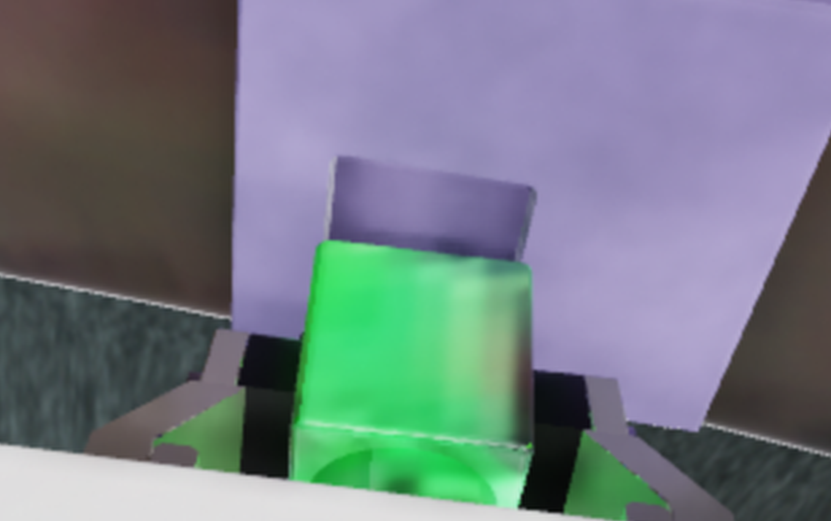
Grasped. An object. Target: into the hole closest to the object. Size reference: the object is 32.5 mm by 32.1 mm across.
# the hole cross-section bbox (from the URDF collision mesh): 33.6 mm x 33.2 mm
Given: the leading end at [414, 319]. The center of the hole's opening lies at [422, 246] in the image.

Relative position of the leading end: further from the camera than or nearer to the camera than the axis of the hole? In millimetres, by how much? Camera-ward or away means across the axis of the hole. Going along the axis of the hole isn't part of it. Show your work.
Leading end at [414, 319], hole at [422, 246]
Gap along the axis ≈ 20.1 mm
Pushed straight in, it lands at [427, 231]
Its miss has a component of 15.5 px nearer to the camera
Scale that way ≈ 4.43 px/mm
Offset = 15.5 / 4.43 = 3.5 mm
=> Nearer, 3.5 mm

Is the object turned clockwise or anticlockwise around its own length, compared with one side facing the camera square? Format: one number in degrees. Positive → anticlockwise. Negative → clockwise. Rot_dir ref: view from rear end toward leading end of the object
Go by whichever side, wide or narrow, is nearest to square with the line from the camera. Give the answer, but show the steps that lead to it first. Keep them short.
Across its leading end, its midline runs from [311, 309] to [517, 330]
Square to the camera, that would run from [311, 313] to [518, 326]
So it's rolled about 3° clockwise
=> -3

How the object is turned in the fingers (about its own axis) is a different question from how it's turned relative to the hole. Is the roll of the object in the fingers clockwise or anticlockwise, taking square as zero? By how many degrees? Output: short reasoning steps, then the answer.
Across its leading end, its midline runs from [311, 309] to [517, 330]
Square in the fingers, that would run from [311, 308] to [517, 331]
So it's rolled about 1° anticlockwise
=> Anticlockwise, 1°

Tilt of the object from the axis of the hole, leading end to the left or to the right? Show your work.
Leading end at [414, 319]
30 mm back along its center line: [403, 477]
If it were straight, that would be at [392, 474]
The difference has a component of 12.3 px to the right
At about 7.09 px/mm, that's 12.3 / 7.09 = 1.7 mm
Its rear end leans asin(1.7 / 30) = 3° that way, so its leading end points to the left
=> Left

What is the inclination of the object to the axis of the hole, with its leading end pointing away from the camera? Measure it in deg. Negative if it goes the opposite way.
-1

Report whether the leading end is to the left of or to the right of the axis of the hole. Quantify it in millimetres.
Right, 0.5 mm

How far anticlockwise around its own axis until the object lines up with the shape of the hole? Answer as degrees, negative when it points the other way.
-1
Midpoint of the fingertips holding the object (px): [410, 391]
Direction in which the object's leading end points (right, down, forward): [0.08, -0.78, 0.62]
